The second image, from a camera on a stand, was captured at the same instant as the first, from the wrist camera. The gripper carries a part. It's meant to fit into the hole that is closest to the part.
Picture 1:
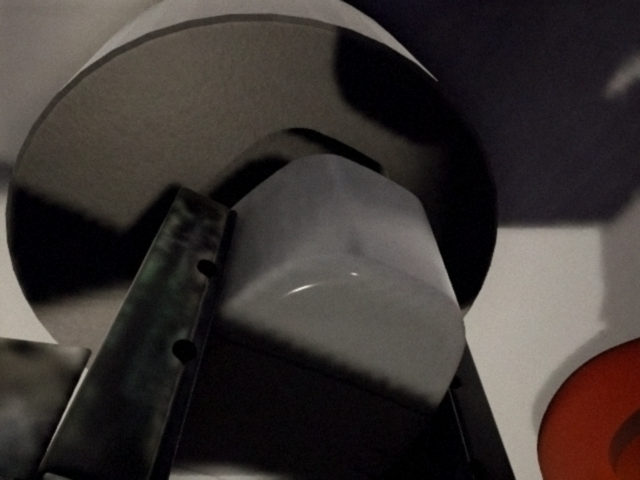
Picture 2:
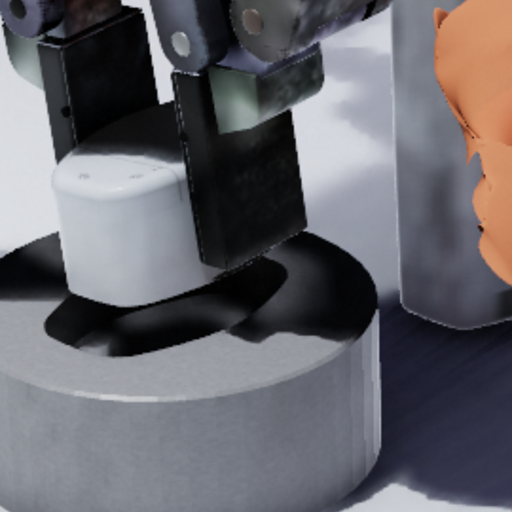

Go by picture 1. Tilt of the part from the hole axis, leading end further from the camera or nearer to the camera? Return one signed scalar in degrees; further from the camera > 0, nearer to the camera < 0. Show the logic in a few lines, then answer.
If it were straight, the part would be seen about 40° from end-on
It's seen about 40° from end-on
Its back end leans 40 - 40 = 0°
Answer: 0
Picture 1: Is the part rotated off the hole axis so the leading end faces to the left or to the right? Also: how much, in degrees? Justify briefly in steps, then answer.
Leading end at (289, 298)
20 mm back along its center line: (284, 414)
If it were straight, that would be at (301, 413)
The difference has a component of 17.0 px to the left
At about 8.94 px/mm, that's 17.0 / 8.94 = 1.9 mm
Its back end leans asin(1.9 / 20) = 5° that way, so its leading end points to the right
Answer: right, 5°
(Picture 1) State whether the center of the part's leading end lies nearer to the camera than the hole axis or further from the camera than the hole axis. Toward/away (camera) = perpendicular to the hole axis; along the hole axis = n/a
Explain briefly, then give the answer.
Picture 1: leading end at (289, 298), hole at (266, 269)
Picture 2: leading end at (183, 250), hole at (167, 299)
Let g be the gap along the axis, d the offset away from picture 1's camera, and s the offset to the right in picture 1
s ≈ 3.2 mm
In picture 1 it looks 4.3 mm out along the axis: 0.6 g + 0.8 d - 0.03 s = 4.3
In picture 2 it looks 8.6 mm out along the axis: 0.9 g - 0.43 d - 0.11 s = 8.6
Solving: g = 9.3 mm, d = -1.4 mm
Answer: nearer
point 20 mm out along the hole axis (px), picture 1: (270, 363)
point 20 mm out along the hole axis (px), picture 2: (161, 199)
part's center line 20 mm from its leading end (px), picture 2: (168, 149)
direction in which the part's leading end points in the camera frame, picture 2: [0.15, 0.92, 0.37]
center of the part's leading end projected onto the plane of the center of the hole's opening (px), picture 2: (185, 296)
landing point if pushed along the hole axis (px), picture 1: (286, 260)
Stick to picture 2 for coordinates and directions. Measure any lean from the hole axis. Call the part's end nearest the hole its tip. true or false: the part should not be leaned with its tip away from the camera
false
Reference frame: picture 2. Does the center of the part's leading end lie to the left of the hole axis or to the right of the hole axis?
right
